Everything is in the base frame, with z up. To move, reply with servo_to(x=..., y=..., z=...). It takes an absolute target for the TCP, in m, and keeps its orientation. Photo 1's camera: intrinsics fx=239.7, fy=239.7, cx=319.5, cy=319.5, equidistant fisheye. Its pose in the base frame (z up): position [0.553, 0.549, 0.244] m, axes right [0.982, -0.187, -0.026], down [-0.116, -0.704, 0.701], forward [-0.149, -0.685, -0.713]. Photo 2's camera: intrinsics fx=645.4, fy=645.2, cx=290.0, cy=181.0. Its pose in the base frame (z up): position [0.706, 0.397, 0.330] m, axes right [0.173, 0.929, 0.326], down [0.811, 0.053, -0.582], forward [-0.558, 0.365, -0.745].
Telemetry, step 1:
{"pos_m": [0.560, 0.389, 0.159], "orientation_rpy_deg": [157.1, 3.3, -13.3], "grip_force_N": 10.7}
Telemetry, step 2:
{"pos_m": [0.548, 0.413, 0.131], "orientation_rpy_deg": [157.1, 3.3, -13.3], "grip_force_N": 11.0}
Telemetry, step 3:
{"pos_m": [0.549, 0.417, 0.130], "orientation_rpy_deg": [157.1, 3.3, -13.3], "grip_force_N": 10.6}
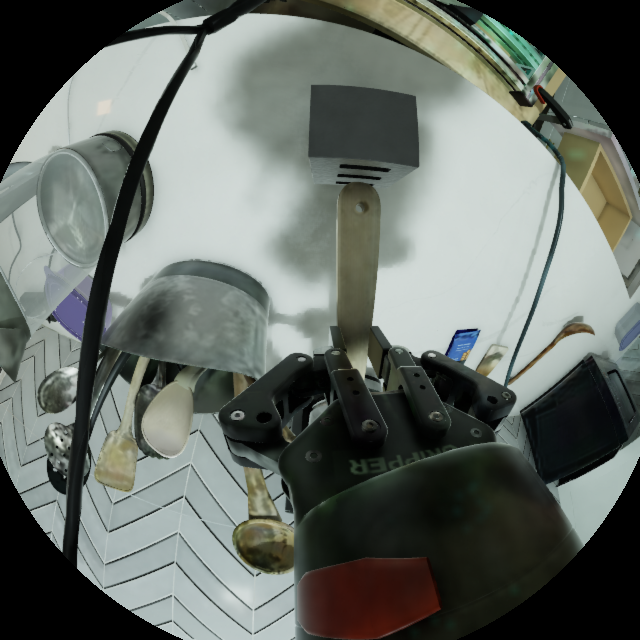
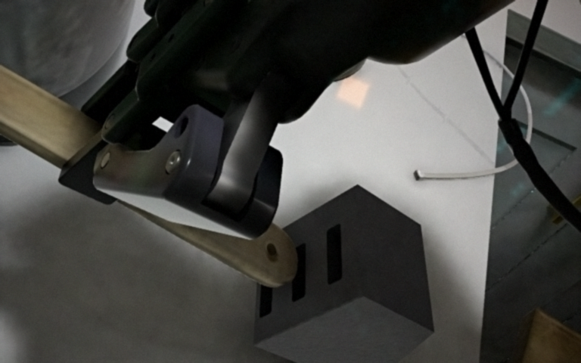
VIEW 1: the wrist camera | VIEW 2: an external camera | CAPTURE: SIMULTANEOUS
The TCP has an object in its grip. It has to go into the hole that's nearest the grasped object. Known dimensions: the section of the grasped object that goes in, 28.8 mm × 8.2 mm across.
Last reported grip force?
10.6 N
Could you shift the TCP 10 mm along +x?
servo_to(x=0.559, y=0.417, z=0.130)
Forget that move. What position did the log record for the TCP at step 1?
[0.560, 0.389, 0.159]
